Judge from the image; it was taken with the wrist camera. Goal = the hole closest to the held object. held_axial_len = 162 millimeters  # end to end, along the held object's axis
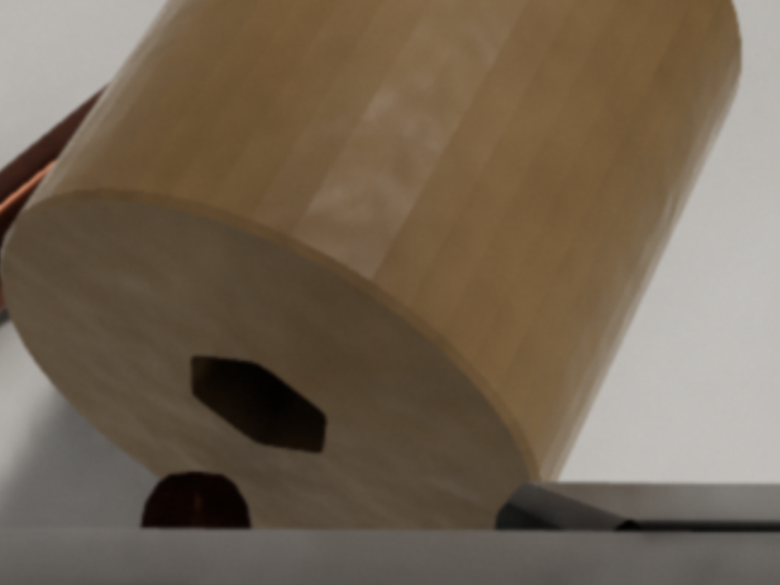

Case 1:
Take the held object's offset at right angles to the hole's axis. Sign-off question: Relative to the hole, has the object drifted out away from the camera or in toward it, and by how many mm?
Out away from the camera, 4.1 mm

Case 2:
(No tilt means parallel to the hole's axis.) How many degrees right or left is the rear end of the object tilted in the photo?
28° right.

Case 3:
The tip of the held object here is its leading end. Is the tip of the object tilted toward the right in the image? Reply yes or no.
no

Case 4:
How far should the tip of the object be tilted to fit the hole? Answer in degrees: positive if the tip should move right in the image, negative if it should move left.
+28°

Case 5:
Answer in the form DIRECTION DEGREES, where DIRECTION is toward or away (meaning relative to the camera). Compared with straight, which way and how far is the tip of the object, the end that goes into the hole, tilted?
toward 10

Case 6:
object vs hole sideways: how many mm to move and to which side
1.1 mm, right
